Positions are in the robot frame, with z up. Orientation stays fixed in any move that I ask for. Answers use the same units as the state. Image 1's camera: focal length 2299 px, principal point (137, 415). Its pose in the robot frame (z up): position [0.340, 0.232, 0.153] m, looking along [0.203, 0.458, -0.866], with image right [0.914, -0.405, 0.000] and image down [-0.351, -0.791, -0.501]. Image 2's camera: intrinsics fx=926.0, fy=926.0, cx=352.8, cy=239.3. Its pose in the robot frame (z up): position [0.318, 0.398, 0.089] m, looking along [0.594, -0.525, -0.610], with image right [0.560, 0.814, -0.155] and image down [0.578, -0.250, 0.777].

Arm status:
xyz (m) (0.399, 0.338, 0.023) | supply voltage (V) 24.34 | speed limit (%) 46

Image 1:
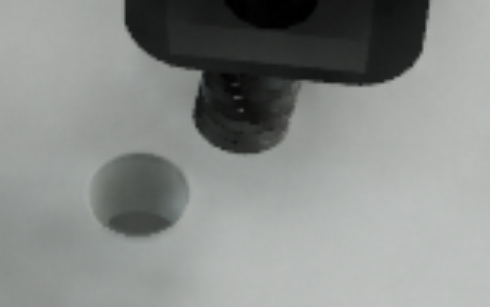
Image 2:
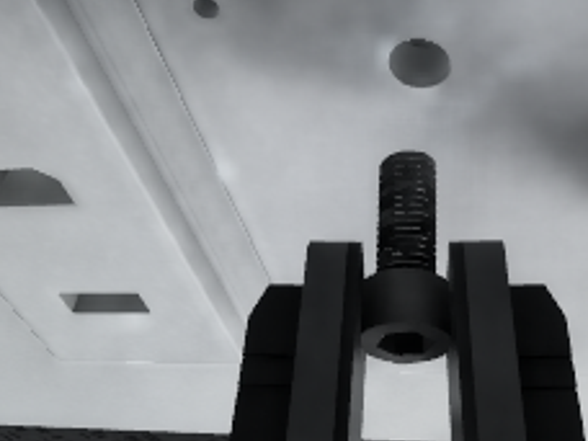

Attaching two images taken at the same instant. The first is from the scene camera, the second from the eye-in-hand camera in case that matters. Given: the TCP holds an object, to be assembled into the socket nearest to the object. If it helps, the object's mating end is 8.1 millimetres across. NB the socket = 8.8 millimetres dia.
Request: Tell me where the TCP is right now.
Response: (0.399, 0.338, 0.023)

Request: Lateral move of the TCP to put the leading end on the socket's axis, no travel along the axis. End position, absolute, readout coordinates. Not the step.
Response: (0.392, 0.343, 0.023)
